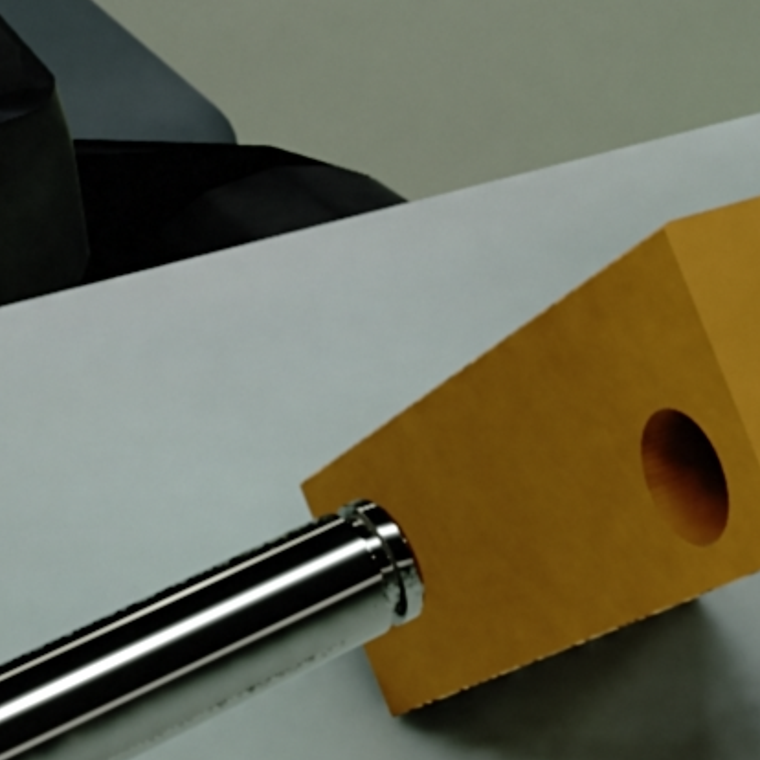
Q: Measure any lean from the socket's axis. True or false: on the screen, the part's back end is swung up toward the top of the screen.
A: False

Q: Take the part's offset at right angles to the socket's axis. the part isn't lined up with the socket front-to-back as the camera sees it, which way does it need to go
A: forward, toward the camera

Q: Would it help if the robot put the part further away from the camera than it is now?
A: No

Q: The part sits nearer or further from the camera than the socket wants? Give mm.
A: Further, 9.1 mm.

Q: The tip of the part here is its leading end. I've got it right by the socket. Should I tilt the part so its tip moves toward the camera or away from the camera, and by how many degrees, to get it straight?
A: Tip away from the camera, 2°

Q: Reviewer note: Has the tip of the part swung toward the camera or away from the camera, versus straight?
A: The tip has swung 2° toward the camera.

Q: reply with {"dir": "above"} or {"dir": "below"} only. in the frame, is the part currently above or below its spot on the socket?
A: {"dir": "above"}

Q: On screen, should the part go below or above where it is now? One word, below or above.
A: below
